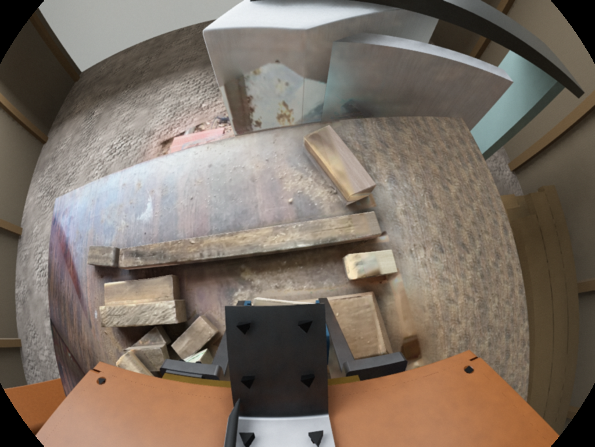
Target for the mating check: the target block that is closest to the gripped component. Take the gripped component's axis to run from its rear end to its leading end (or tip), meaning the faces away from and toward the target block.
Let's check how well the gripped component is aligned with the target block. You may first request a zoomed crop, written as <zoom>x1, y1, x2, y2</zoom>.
<zoom>90, 107, 430, 447</zoom>
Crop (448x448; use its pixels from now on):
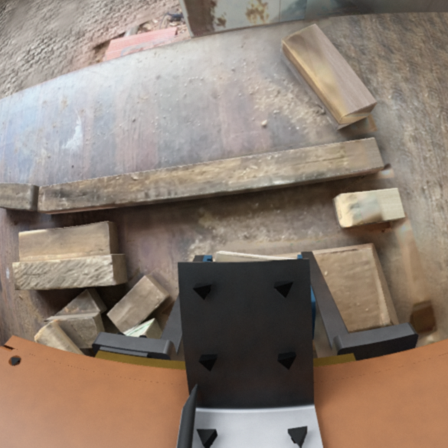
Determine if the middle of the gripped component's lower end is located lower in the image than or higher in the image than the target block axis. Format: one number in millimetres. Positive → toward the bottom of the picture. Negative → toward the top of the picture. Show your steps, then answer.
Leading end at (256, 276), target block at (294, 302)
Gap along the axis ≈ 16.5 mm
Pushed straight on, it lands at (257, 273)
Its miss has a component of 29.2 px toward the top of the picture
Scale that way ≈ 1.58 px/mm
Offset = 29.2 / 1.58 = 18.5 mm
Answer: -18.5
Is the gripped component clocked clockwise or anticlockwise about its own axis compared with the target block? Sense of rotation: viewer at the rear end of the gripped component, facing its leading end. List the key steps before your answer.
Across its leading end, its midline runs from (217, 271) to (295, 279)
Matched to the target block, that would run from (217, 279) to (295, 272)
So it's rolled about 11° clockwise
Answer: Clockwise
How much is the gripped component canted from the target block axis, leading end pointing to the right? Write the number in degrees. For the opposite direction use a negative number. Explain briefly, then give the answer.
Leading end at (256, 276)
10 mm back along its center line: (256, 278)
If it were straight, that would be at (255, 278)
The difference has a component of 0.1 px to the right
At about 1.91 px/mm, that's 0.1 / 1.91 = 0.1 mm
Its rear end leans asin(0.1 / 10) = 1° that way, so its leading end points to the left
Answer: -1
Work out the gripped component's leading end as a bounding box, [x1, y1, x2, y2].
[215, 250, 297, 300]
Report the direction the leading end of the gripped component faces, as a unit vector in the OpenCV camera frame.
[-0.03, 0.28, 0.96]
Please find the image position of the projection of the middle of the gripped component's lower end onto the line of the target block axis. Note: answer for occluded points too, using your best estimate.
(296, 307)
